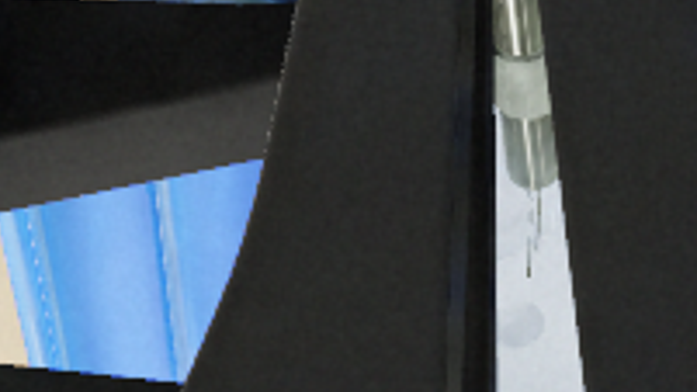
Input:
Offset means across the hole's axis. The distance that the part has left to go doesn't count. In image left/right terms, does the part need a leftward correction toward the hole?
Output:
Yes

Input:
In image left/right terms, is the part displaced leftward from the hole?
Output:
No

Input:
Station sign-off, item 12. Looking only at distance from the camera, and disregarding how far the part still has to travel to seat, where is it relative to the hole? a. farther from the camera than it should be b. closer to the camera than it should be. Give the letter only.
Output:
a

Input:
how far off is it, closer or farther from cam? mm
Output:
farther, 2.7 mm
